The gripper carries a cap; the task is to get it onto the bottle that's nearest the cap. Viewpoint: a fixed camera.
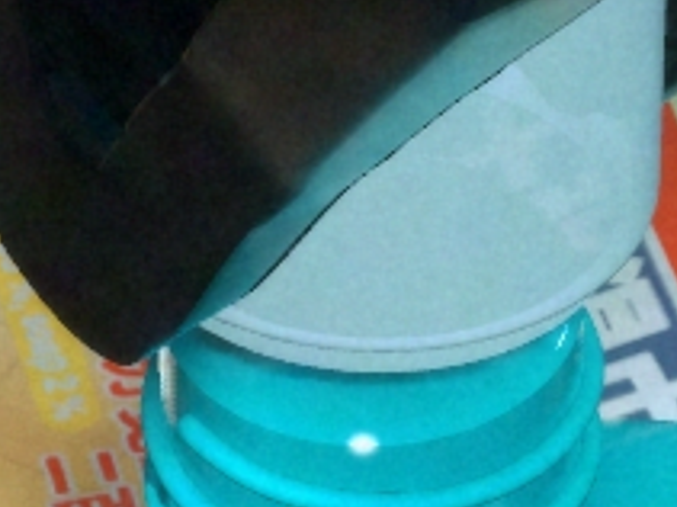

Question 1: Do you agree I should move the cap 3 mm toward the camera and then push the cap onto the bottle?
No. Tilt the cap's top 5.5° toward the camera, pivoting on its bottom. Then make that move, and guide it straight on.
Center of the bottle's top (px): (371, 282)
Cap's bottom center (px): (375, 218)
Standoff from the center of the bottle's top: 3 mm
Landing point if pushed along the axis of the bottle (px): (375, 253)
